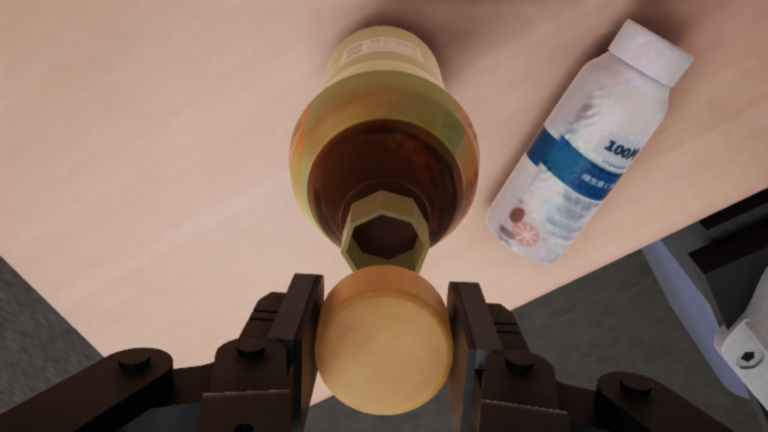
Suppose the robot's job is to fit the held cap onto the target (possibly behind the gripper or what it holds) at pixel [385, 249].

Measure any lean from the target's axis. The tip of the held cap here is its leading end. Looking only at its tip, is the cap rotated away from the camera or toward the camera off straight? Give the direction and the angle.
Away from the camera, 12°
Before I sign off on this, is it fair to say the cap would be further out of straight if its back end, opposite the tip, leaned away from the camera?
No
